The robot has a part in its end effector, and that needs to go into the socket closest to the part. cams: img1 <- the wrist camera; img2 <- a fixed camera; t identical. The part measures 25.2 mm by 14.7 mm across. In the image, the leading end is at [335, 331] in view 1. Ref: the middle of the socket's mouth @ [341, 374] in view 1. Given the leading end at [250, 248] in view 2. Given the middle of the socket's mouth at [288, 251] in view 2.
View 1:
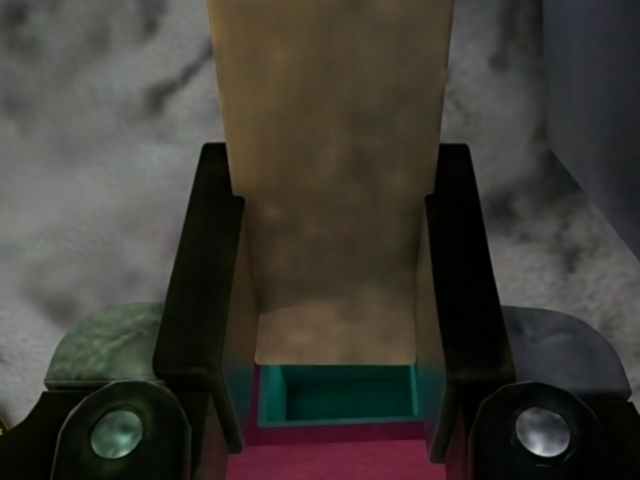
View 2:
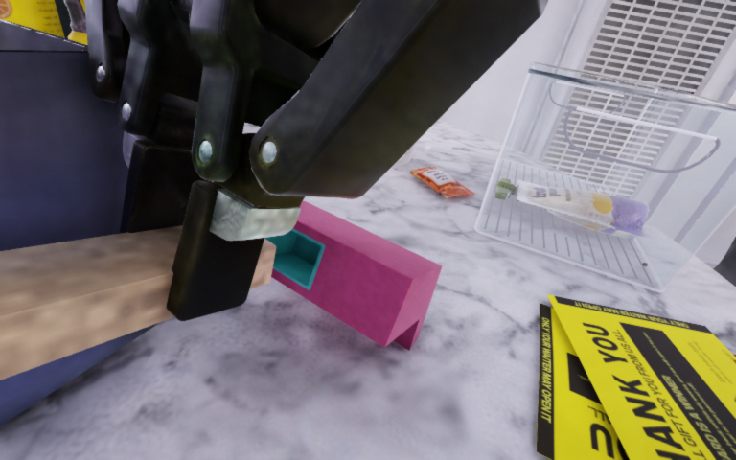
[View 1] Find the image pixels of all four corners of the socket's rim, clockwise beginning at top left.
[270, 338], [410, 330], [418, 415], [266, 421]

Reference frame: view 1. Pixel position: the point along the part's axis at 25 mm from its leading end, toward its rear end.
[333, 212]

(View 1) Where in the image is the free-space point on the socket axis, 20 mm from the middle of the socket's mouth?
[331, 321]

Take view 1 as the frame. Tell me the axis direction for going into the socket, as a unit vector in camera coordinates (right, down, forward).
[0.11, 0.61, 0.78]

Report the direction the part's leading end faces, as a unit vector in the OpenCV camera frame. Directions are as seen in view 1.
[0.02, 0.76, 0.65]

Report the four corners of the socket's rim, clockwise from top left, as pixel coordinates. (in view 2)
[270, 219], [321, 246], [307, 286], [258, 256]

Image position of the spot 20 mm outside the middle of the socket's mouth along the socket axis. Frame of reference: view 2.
[251, 255]

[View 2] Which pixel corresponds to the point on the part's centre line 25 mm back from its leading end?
[179, 266]

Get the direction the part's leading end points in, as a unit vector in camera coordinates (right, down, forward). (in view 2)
[0.56, -0.16, 0.81]

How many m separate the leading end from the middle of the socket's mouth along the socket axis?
0.0207 m

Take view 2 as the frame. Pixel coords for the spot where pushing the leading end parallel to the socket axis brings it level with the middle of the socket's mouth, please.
[288, 245]

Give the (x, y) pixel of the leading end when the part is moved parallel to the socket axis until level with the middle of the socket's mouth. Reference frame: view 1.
[344, 386]

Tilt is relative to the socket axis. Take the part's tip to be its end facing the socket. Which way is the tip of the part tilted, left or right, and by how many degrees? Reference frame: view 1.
Left, 6 degrees

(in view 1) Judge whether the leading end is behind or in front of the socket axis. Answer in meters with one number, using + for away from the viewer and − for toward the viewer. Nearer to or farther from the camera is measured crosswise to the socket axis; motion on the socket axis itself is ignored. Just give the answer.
-0.0025

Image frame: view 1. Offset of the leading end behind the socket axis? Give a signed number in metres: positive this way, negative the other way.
-0.0025

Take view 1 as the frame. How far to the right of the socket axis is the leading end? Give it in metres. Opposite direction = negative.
0.0003

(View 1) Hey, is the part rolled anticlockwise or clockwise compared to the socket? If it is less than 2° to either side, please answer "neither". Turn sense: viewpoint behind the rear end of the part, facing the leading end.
neither

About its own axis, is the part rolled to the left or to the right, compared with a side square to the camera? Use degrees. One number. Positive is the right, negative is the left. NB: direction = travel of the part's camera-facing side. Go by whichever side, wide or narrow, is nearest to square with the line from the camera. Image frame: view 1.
-1

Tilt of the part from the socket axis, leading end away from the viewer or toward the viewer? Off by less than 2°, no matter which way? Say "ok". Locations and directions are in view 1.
Toward
